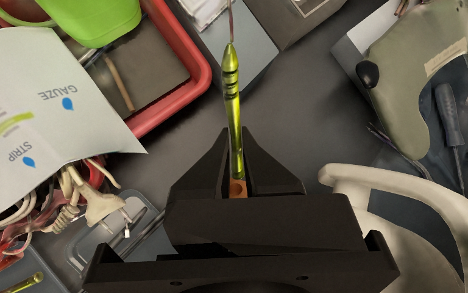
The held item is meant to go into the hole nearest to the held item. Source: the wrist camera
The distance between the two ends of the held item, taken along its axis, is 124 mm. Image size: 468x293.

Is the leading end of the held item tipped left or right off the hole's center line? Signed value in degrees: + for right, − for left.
0
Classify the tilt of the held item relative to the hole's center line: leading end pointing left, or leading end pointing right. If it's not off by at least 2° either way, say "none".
none
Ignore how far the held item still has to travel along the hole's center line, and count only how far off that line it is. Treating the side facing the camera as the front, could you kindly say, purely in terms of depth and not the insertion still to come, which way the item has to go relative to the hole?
Toward the back
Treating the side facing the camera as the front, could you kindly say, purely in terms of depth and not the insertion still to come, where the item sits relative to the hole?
In front of it
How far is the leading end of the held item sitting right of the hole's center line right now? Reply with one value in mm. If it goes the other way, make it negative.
+3
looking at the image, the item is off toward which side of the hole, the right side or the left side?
the right side
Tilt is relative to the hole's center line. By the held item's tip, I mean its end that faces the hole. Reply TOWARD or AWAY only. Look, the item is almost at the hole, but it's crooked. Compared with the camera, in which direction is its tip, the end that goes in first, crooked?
TOWARD
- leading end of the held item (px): [237, 175]
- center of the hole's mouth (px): [235, 189]
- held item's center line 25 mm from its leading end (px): [235, 151]
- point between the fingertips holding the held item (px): [235, 133]
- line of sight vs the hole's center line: 33°
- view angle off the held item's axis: 40°
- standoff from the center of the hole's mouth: 22 mm
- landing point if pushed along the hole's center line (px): [238, 190]
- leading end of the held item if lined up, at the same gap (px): [233, 173]
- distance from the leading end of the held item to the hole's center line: 3 mm
